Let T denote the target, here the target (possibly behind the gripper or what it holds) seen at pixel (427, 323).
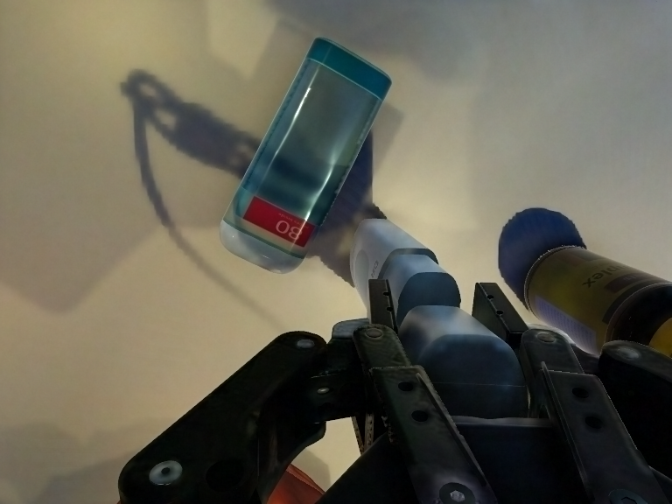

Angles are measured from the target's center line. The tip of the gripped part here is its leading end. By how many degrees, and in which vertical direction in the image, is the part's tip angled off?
11° down
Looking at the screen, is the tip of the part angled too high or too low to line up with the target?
Too low
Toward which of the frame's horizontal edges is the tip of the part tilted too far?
Toward the bottom edge
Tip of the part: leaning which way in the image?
Right
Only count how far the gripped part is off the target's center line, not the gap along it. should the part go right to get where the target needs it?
yes
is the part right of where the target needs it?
no
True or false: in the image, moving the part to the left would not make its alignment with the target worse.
False
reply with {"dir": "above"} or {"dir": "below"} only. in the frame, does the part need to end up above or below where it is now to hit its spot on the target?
{"dir": "above"}
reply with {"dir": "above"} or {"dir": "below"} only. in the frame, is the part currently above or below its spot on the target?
{"dir": "below"}
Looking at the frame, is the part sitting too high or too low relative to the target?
Too low
